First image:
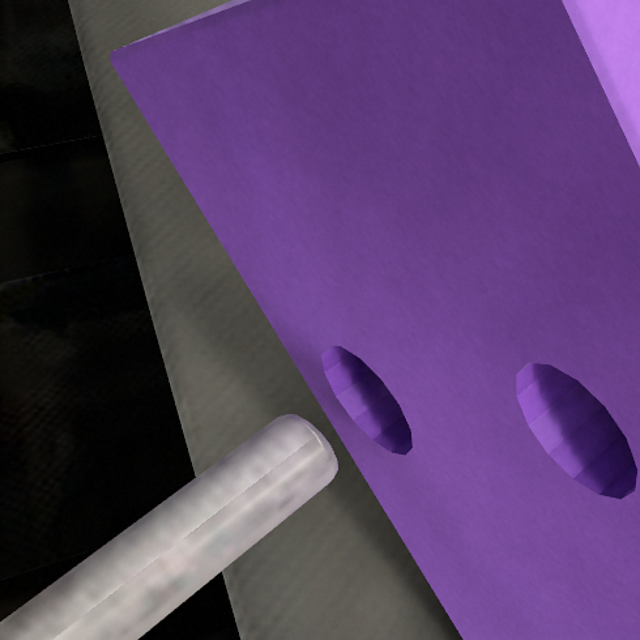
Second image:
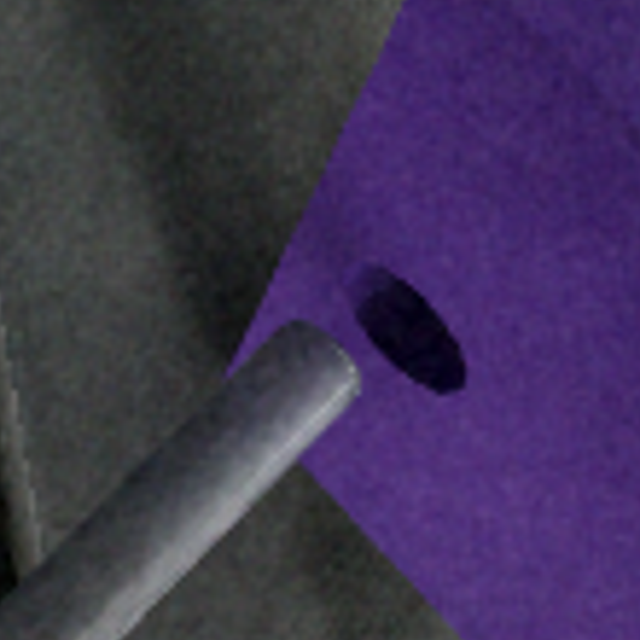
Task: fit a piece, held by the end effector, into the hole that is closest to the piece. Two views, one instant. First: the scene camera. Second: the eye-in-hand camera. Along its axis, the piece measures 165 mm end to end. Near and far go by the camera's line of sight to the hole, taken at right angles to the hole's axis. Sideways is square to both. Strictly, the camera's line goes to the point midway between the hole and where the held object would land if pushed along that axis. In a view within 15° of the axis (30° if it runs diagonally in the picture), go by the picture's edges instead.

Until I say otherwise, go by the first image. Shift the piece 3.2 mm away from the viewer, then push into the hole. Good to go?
Not yet. That move goes the wrong way. Swing the piece's tail end 5 deg away from the viewer, pivoting on its leading end. Move the piece 3.2 mm toward the viewer. Then guide it straight in.
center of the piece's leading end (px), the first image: (314, 442)
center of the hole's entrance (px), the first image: (366, 400)
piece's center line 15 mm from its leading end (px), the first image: (191, 535)
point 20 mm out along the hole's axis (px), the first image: (200, 521)
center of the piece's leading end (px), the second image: (328, 350)
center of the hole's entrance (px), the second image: (403, 328)
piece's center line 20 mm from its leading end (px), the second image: (174, 505)
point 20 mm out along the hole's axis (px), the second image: (238, 470)
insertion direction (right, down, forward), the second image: [0.76, -0.61, 0.24]
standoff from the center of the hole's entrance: 6.0 mm
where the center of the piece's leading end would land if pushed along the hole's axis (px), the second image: (376, 310)
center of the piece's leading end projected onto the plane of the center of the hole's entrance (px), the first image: (359, 408)
